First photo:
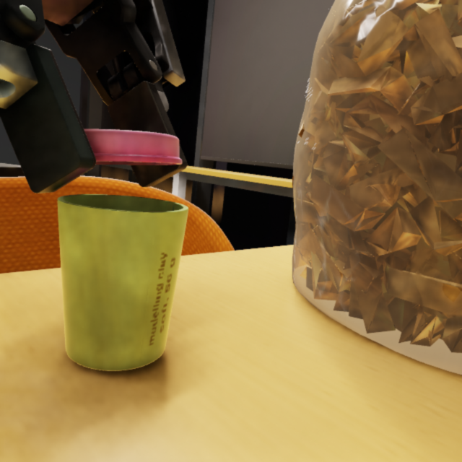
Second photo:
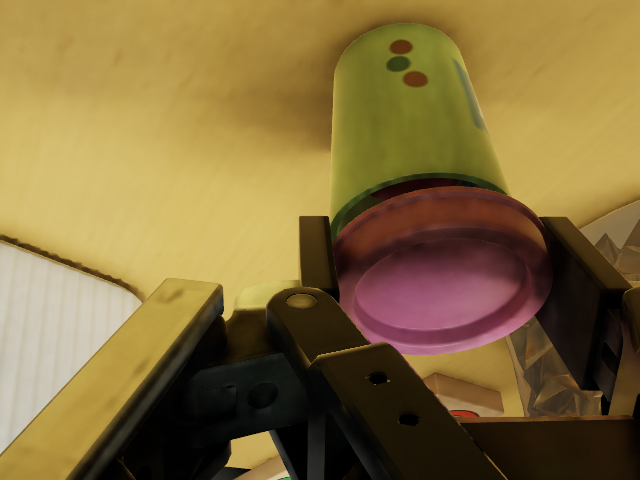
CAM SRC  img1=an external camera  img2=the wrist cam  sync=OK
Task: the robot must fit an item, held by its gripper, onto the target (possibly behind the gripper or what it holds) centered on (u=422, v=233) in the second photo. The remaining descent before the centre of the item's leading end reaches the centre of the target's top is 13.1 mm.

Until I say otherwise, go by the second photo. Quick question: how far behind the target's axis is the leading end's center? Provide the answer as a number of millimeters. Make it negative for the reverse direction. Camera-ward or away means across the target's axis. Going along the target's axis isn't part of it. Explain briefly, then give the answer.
The second photo: leading end at [435, 263], target at [422, 233]
The first photo: leading end at [113, 163], target at [125, 202]
Let g be the gap along the axis, d the offset away from the second photo's camera, and s the offset to the right in the second photo
s ≈ 2.0 mm
In the second photo it looks 7.1 mm out along the axis: 0.82 g + 0.57 d = 7.1
In the first photo it looks -5.2 mm across the axis (right is positive): 0.92 d + 0.4 s = -5.2
Solving: g = 13.2 mm, d = -6.5 mm
=> -6.5
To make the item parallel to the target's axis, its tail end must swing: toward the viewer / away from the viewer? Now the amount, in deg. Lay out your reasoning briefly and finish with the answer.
If it were straight, the item would be seen about 58° from end-on
It's seen about 52° from end-on
Its tail end leans 58 - 52 = 6° toward the viewer, so its leading end points away from the viewer
=> away, 6°
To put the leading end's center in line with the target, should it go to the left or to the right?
left
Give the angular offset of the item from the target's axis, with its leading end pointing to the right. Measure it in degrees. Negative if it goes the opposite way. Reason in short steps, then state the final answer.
Leading end at [435, 263]
10 mm back along its center line: [442, 300]
If it were straight, that would be at [441, 302]
The difference has a component of 0.9 px to the right
At about 4.75 px/mm, that's 0.9 / 4.75 = 0.2 mm
Its tail end leans asin(0.2 / 10) = 1° that way, so its leading end points to the left
=> -1
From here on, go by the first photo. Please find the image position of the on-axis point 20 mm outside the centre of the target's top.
[129, 145]
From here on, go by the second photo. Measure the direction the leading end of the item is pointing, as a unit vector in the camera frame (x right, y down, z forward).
[-0.04, -0.76, 0.65]
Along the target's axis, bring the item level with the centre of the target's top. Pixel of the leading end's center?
[427, 216]
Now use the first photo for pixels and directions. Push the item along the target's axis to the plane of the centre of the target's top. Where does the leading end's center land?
[111, 199]
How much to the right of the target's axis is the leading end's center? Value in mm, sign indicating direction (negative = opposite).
-5.1
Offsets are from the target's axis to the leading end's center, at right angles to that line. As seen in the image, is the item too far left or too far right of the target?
Too far left
